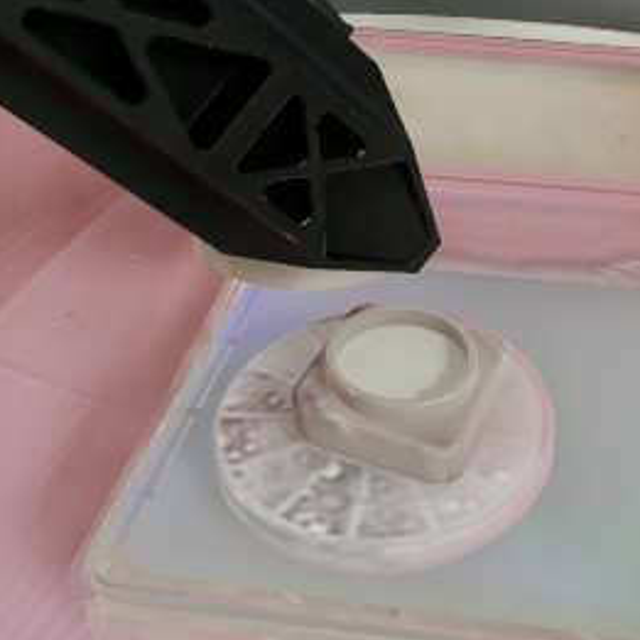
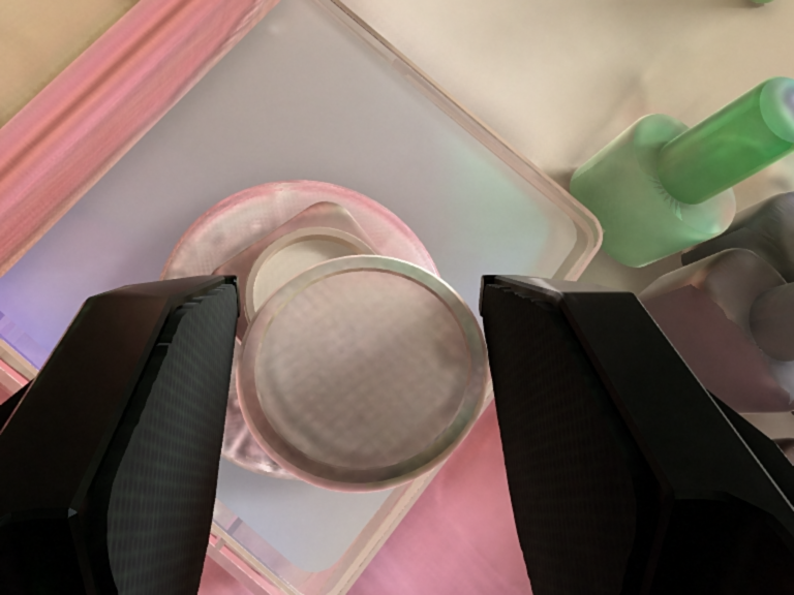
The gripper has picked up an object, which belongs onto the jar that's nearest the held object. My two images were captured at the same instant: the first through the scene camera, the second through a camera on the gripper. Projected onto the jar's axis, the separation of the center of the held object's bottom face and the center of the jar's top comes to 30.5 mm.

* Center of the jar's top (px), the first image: (402, 351)
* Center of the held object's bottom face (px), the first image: (300, 242)
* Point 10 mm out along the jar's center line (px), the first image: (401, 305)
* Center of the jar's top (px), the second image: (319, 293)
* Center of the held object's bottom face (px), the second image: (363, 376)
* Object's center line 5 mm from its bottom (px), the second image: (364, 367)
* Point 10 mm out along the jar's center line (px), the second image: (327, 280)
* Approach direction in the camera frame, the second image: [-0.23, 0.20, 0.95]
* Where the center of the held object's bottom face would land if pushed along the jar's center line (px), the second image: (331, 393)
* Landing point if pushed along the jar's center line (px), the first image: (311, 395)
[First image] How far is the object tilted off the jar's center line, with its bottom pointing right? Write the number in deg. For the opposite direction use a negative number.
-4
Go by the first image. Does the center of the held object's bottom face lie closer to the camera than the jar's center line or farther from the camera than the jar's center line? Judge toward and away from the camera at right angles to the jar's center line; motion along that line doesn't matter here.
Closer
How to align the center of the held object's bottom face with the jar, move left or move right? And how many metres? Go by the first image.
0.0150 m right
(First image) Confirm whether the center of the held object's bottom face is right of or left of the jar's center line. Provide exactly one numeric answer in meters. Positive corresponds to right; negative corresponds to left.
-0.0150
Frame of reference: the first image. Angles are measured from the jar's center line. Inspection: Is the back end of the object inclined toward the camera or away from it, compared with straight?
The back end is inclined 11° away from the camera.
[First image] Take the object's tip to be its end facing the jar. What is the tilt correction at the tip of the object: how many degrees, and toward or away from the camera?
11° away from the camera
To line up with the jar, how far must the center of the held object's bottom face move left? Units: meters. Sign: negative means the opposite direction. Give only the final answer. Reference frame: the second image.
0.0024
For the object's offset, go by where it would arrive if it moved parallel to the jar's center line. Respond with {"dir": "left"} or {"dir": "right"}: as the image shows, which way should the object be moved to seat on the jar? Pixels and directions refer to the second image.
{"dir": "left"}
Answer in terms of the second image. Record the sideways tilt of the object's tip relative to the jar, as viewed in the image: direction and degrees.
Right, 9°
